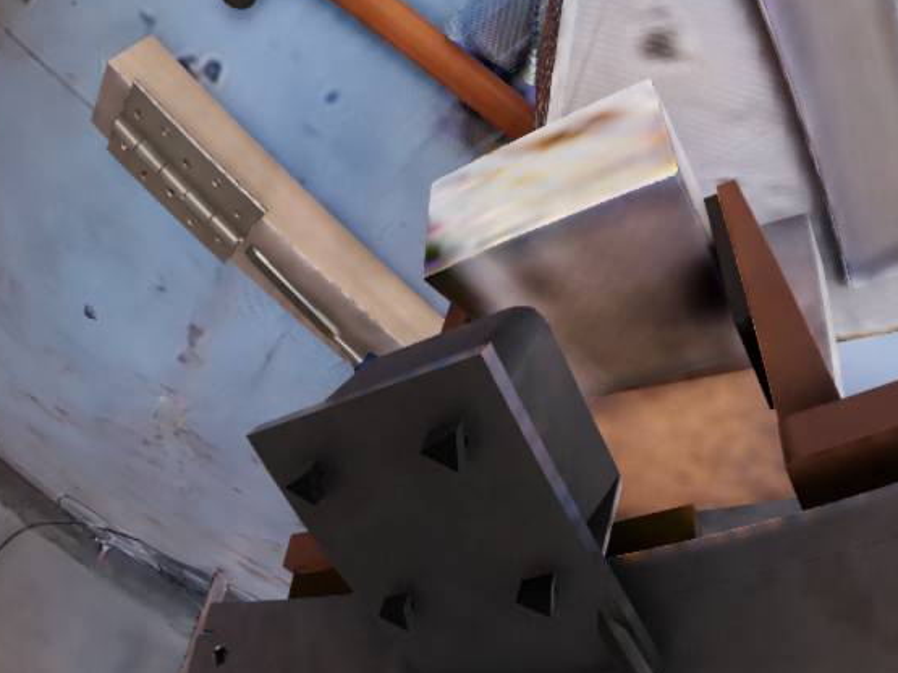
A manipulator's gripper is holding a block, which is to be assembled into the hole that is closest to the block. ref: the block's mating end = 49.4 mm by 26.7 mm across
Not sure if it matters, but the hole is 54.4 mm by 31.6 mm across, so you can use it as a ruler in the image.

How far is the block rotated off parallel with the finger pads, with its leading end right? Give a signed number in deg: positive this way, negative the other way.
-1
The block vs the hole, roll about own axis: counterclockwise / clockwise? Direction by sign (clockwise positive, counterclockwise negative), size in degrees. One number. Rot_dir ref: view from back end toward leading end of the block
-9
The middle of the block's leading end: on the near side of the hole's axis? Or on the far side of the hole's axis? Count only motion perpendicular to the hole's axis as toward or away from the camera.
Near side
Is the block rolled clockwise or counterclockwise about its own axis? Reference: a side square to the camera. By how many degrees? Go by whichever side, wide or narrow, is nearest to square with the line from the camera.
Clockwise, 22°
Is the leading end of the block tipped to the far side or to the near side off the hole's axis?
Far side
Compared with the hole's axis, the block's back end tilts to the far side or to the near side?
Near side
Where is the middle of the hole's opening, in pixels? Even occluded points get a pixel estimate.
(669, 342)
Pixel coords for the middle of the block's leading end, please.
(656, 339)
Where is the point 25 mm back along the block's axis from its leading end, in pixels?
(620, 290)
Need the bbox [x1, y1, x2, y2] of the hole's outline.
[570, 280, 769, 404]
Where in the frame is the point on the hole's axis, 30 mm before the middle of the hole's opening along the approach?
(623, 257)
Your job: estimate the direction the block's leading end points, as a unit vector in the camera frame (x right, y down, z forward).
[0.40, 0.47, 0.79]
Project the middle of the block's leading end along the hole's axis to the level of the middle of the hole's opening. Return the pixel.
(662, 350)
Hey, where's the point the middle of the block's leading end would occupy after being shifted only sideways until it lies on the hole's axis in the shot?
(663, 330)
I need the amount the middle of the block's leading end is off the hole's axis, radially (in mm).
3.2 mm
